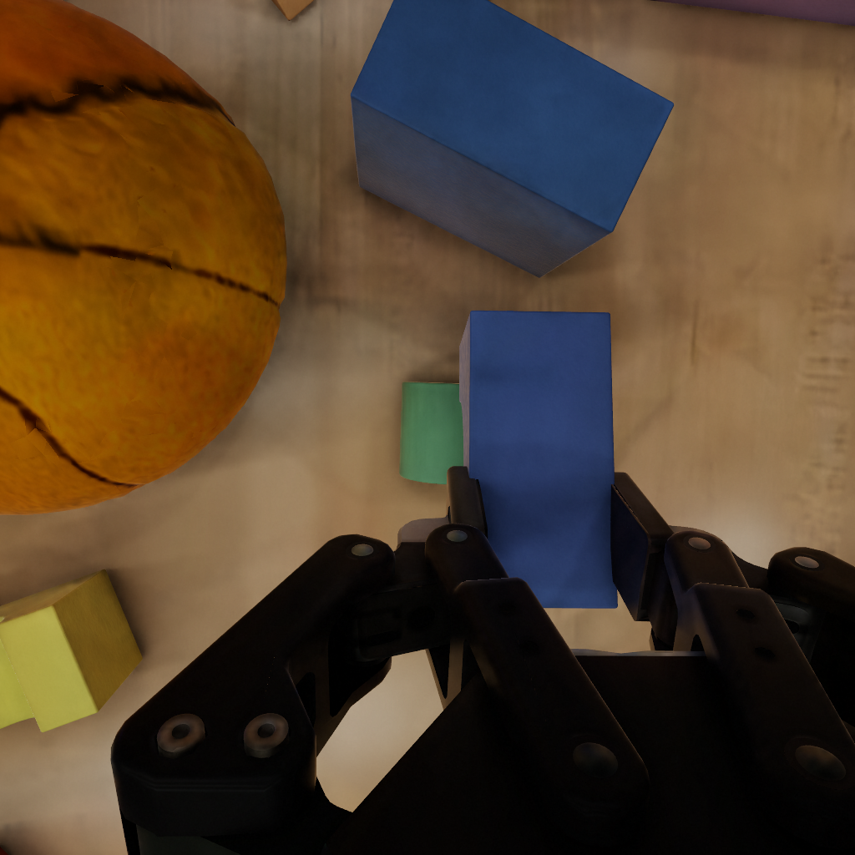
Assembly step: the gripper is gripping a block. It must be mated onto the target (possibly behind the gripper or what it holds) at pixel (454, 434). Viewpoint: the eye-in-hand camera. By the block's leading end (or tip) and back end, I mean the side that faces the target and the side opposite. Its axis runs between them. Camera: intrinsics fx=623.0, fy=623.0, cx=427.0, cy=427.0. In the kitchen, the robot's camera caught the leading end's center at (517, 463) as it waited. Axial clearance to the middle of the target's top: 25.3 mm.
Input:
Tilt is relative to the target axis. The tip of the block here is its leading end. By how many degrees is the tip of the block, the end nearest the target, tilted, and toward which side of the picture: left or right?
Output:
3° to the right

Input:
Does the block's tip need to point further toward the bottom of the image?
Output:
No

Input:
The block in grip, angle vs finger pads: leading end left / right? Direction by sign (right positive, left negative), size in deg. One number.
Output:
0

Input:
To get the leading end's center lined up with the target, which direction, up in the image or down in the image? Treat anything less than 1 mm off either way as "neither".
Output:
Up

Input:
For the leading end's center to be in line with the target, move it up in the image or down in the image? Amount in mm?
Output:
6.8 mm up

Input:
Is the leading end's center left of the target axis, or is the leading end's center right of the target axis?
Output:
Right

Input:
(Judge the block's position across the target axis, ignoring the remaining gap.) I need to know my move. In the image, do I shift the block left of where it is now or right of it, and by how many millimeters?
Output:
Left of it, 16.7 mm
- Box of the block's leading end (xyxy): [458, 345, 577, 585]
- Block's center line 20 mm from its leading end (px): (529, 459)
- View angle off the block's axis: 10°
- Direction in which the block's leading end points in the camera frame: [-0.03, 0.11, 0.99]
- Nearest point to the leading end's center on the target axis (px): (464, 442)
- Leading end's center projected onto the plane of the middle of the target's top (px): (501, 453)
